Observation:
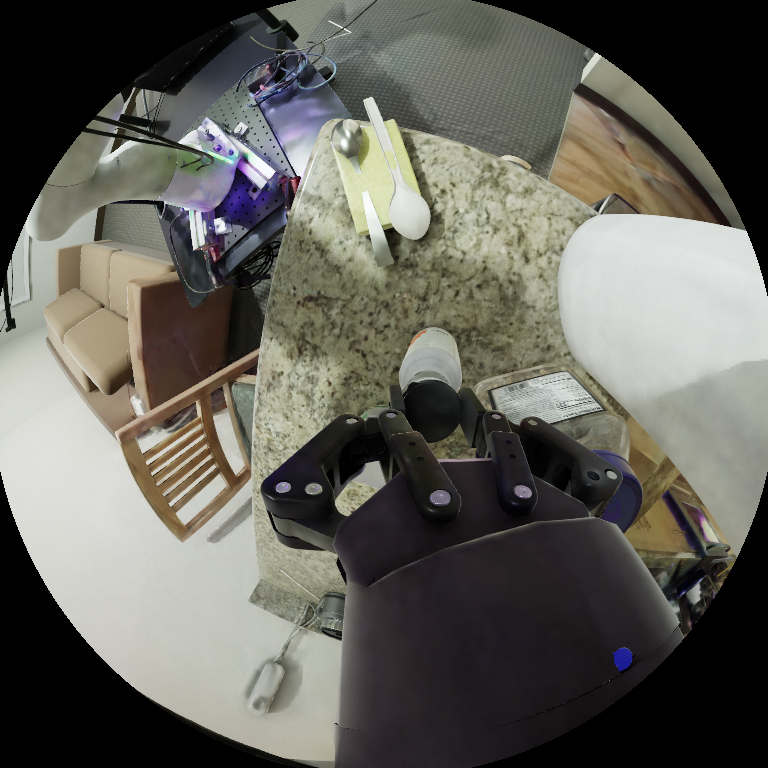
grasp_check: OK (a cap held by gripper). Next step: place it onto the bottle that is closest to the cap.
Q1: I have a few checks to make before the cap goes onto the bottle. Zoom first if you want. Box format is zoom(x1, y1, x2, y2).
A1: zoom(360, 340, 460, 440)
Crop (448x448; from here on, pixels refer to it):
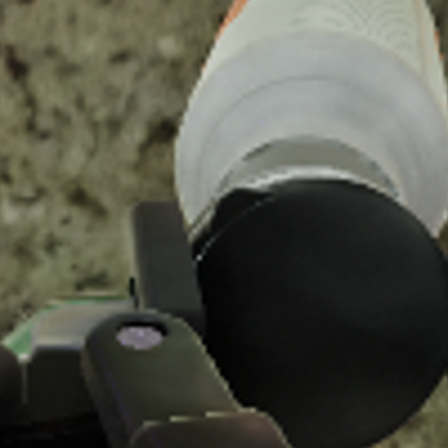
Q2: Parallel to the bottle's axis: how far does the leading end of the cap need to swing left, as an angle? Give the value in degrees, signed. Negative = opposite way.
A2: -9.9
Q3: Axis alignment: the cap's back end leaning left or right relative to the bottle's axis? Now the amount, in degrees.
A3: 9.9 degrees right
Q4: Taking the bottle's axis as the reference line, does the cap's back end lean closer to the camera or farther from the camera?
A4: closer
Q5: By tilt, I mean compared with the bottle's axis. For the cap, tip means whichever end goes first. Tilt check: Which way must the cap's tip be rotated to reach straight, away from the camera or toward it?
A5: The tip must be rotated 15.9° toward the camera.
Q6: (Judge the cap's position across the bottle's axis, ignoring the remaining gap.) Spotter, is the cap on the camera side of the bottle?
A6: No
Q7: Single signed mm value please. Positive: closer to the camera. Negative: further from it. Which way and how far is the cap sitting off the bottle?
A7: -3
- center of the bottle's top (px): (307, 229)
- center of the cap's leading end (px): (301, 301)
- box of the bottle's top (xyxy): [207, 135, 407, 317]
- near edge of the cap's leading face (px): (313, 165)
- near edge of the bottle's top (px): (318, 135)
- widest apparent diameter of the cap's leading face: 275 px
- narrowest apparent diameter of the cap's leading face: 261 px
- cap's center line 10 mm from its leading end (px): (312, 319)
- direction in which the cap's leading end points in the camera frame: [0.01, -0.16, 0.99]
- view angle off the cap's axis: 16.3 degrees
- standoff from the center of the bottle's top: 19 mm
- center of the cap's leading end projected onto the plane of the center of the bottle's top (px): (309, 246)
